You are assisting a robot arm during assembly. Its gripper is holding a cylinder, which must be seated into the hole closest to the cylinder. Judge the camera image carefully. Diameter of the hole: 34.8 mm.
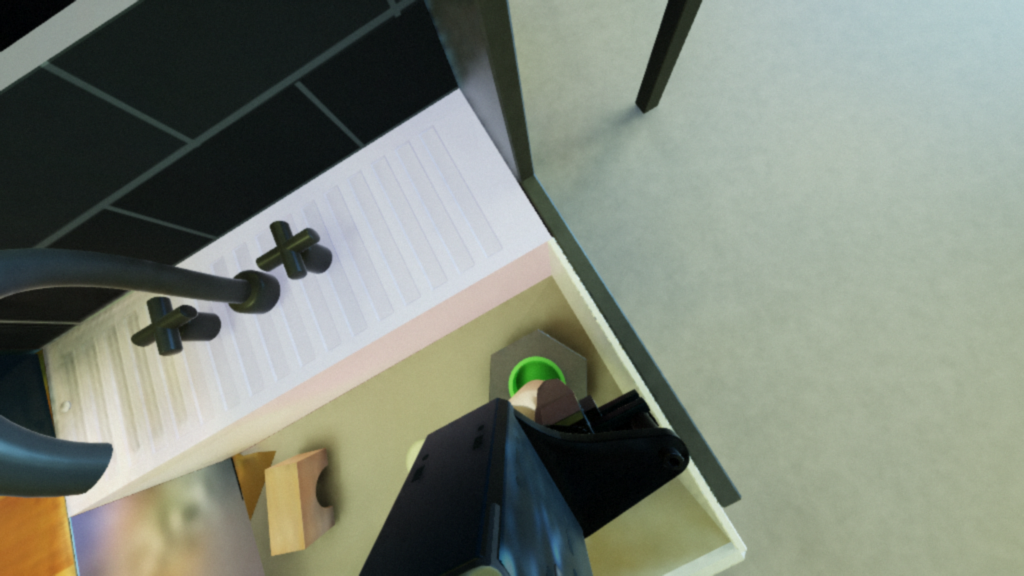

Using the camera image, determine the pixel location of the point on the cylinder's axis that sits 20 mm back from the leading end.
[535, 407]
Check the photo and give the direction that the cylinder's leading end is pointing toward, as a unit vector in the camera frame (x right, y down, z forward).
[0.18, 0.18, 0.97]
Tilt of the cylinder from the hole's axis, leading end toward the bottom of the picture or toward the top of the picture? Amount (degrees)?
1 degree down
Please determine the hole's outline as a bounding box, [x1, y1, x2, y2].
[512, 360, 561, 411]
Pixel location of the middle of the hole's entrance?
[536, 385]
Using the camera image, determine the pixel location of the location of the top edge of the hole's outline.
[536, 360]
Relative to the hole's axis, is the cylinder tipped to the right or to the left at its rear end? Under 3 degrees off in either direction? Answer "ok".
ok
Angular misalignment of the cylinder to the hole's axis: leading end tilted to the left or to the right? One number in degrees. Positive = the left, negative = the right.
-1
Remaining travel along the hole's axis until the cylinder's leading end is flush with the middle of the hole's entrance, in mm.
Hard to tell when looking along the axis: roughly 0 to 12 mm. A look from the side would help.
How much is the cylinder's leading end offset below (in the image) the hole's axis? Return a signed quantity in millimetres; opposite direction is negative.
+10.0
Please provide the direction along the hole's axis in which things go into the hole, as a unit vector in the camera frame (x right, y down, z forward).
[0.16, 0.16, 0.97]
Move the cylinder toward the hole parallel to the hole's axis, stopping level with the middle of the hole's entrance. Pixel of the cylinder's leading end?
[538, 400]
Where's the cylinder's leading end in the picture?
[538, 401]
